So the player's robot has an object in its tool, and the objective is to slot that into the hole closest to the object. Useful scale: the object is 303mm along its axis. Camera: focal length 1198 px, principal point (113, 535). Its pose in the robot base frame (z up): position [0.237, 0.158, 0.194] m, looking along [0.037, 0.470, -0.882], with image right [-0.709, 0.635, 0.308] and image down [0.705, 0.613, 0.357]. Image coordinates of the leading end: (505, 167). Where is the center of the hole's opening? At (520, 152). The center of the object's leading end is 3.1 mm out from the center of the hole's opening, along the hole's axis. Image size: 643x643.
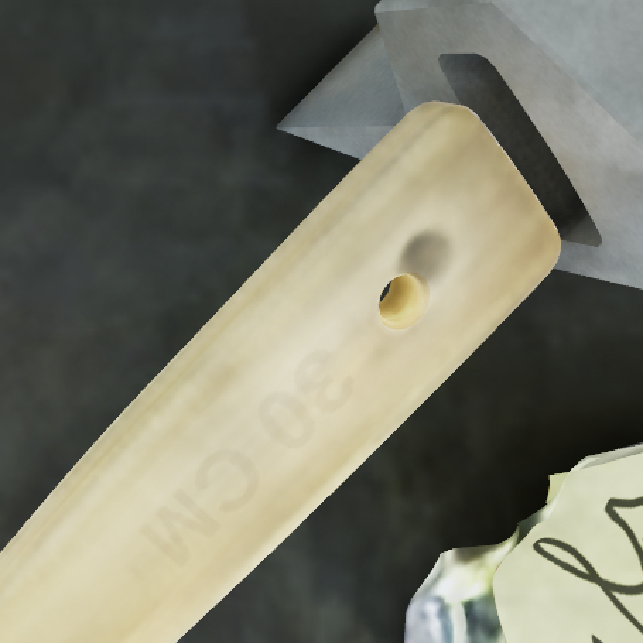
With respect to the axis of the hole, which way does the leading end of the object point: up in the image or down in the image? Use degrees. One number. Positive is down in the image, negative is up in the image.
-1
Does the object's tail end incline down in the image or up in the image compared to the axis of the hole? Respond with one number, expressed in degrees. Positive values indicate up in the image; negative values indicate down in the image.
-1
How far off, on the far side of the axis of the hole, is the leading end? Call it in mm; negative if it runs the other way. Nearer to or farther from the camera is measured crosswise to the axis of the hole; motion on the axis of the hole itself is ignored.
-1.5
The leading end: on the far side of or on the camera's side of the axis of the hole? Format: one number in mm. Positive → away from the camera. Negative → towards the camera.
-1.5
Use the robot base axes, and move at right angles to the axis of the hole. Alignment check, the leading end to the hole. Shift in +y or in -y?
+y
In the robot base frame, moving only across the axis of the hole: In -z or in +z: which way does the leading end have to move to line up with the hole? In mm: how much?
-z, 1.3 mm
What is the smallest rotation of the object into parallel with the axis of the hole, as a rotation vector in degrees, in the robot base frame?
[0, -4, -3]
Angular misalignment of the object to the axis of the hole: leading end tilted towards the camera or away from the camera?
Towards
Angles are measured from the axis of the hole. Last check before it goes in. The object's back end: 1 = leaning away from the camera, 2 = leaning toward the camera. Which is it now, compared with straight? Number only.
1
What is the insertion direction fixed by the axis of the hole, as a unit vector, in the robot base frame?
[-1.00, 0.00, 0.00]
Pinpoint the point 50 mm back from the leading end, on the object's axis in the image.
(200, 476)
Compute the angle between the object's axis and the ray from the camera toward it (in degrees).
72 degrees
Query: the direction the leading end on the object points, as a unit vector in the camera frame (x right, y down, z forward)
[0.70, -0.71, -0.11]
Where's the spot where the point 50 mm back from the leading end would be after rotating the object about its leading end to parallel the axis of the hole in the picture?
(197, 473)
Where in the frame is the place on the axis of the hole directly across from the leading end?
(501, 171)
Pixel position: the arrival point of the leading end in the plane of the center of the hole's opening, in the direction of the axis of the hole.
(524, 148)
